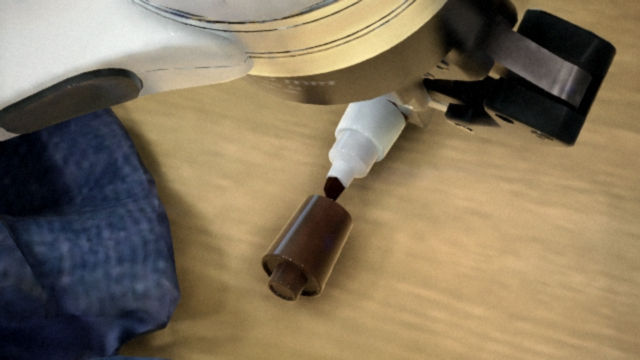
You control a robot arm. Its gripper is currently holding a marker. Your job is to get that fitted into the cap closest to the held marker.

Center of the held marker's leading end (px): (327, 201)
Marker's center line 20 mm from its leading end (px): (359, 147)
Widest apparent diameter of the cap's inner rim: 50 px
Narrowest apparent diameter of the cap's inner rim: 22 px
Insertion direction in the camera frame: [-0.46, 0.76, -0.46]
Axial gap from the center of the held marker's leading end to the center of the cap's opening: 2.8 mm
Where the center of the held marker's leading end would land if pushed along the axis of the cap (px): (322, 208)
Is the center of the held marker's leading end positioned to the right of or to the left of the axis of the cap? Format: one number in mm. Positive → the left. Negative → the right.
2.0
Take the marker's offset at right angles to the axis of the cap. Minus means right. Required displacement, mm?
-2.0 mm
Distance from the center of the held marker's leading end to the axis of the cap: 2.0 mm
